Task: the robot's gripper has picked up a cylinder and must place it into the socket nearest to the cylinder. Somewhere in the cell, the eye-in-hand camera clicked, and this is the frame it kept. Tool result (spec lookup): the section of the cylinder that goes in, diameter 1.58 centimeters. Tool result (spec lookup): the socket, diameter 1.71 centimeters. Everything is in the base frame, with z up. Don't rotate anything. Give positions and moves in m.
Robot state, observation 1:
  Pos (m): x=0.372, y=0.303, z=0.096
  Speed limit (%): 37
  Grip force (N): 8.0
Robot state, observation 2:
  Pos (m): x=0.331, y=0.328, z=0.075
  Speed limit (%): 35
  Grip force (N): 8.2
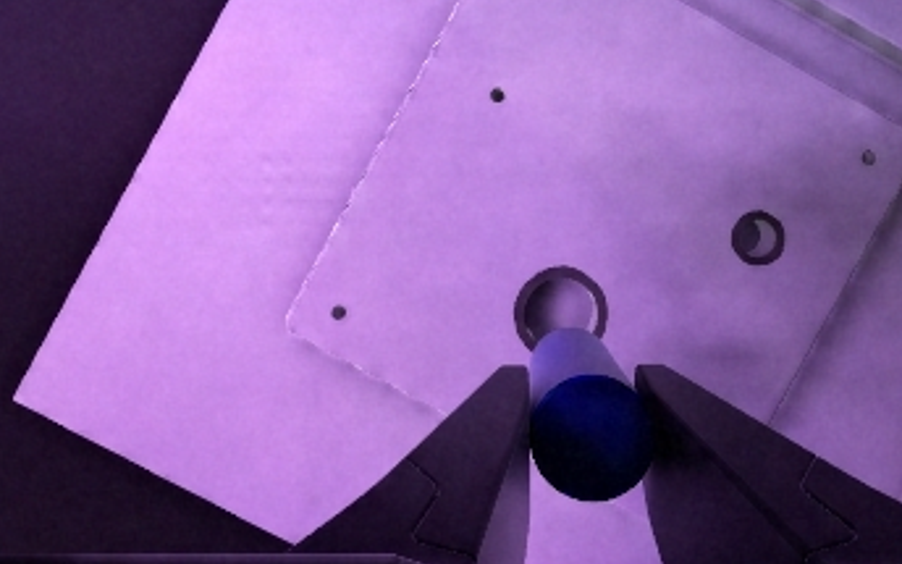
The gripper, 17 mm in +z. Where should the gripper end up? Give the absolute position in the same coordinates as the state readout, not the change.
x=0.331, y=0.328, z=0.092
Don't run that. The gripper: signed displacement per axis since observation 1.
x=-0.041, y=0.025, z=-0.021
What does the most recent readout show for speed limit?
35%
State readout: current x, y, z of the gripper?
x=0.331, y=0.328, z=0.075
